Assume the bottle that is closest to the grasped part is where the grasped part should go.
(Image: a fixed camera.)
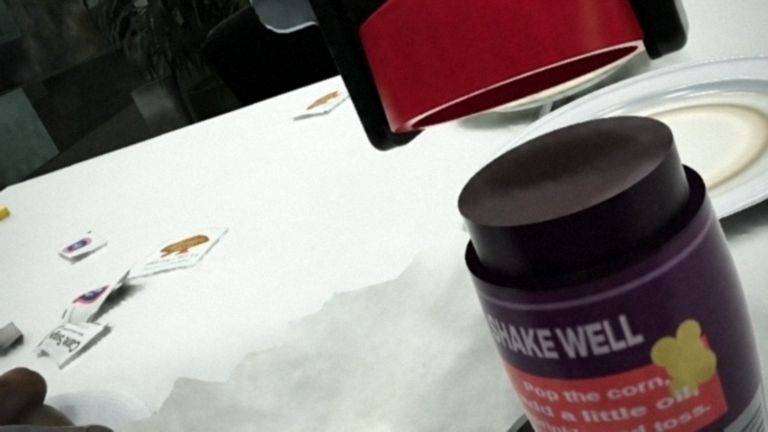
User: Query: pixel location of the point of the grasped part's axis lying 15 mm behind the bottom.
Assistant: (495, 10)
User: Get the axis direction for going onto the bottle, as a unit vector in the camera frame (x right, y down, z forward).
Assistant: [0.39, 0.85, 0.35]
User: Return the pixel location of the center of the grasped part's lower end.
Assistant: (522, 89)
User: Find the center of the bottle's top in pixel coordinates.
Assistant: (560, 167)
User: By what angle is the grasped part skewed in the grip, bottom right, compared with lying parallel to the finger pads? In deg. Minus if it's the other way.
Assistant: +1
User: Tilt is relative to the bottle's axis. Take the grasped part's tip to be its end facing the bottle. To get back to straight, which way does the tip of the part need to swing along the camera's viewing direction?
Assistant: Away from the camera
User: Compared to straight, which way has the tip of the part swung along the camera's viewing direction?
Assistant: Toward the camera
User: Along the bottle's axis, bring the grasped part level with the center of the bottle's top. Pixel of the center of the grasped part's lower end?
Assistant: (553, 175)
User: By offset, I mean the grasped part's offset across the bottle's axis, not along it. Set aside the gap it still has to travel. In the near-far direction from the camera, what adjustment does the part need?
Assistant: Move it farther from the camera.
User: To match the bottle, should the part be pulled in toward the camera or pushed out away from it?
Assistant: Pushed out
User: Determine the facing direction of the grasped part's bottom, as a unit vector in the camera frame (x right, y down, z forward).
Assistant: [0.32, 0.95, 0.00]
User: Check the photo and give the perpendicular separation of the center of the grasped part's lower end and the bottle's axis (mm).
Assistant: 3 mm
